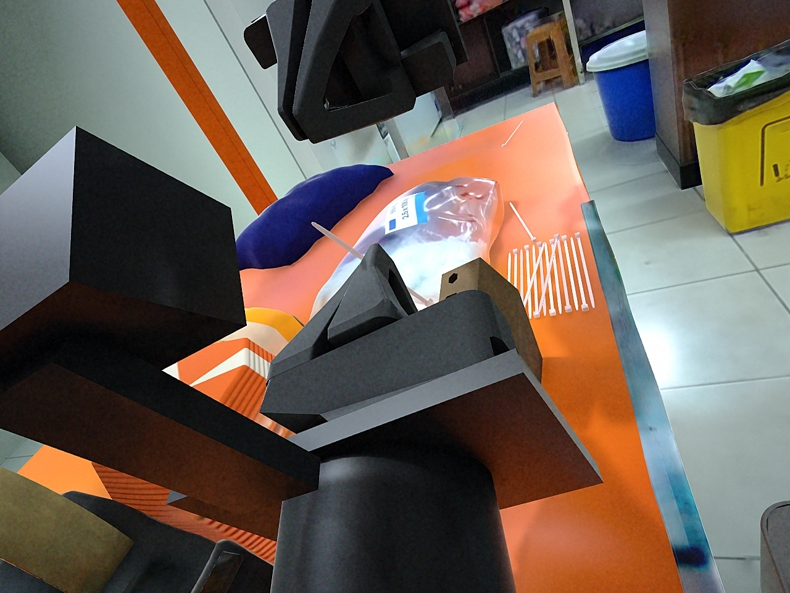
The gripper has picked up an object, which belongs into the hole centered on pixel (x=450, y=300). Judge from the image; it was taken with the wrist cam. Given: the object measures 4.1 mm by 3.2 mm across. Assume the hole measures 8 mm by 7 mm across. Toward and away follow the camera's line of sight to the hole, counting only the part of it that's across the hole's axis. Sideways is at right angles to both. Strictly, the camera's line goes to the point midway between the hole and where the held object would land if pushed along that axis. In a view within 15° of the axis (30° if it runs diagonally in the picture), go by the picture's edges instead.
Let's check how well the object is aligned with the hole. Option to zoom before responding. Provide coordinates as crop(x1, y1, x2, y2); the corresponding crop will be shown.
crop(370, 270, 470, 370)
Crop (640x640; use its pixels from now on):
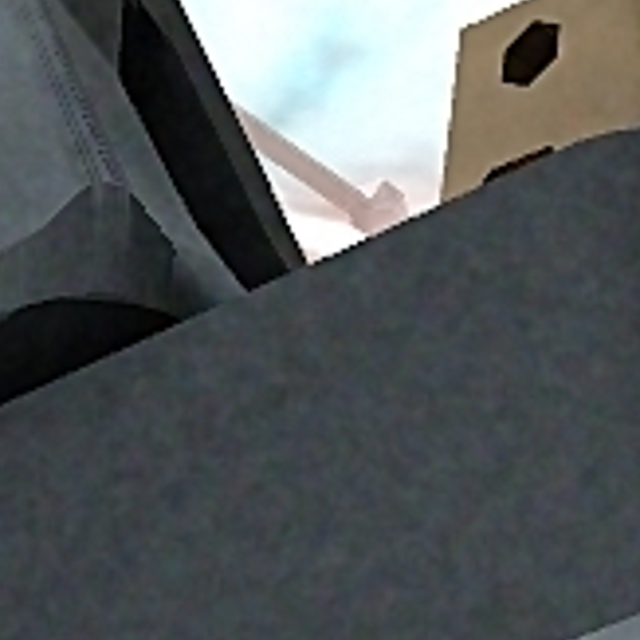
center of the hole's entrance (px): (516, 192)
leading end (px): (387, 216)
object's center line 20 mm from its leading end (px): (279, 140)
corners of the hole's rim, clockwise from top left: (483, 172), (557, 141), (551, 213), (475, 243)
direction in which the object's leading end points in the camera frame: [0.48, 0.31, 0.82]
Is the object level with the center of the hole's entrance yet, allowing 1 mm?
no
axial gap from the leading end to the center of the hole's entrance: 5 mm
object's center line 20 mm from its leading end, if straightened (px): (218, 97)
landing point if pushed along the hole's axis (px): (424, 242)
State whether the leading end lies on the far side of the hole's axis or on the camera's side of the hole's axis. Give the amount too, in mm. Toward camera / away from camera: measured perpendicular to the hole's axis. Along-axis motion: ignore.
far side, 6 mm
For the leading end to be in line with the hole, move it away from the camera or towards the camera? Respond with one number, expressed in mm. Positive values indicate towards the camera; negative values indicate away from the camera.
6
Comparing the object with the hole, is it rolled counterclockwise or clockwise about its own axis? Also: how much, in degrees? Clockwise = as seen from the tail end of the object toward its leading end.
Can't tell exactly from this view: probably between 4 deg clockwise and 27 deg counterclockwise. I'd look again from closer, or from another side.
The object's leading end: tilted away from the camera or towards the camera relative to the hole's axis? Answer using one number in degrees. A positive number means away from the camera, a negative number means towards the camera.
24
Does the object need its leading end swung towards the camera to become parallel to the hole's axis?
yes
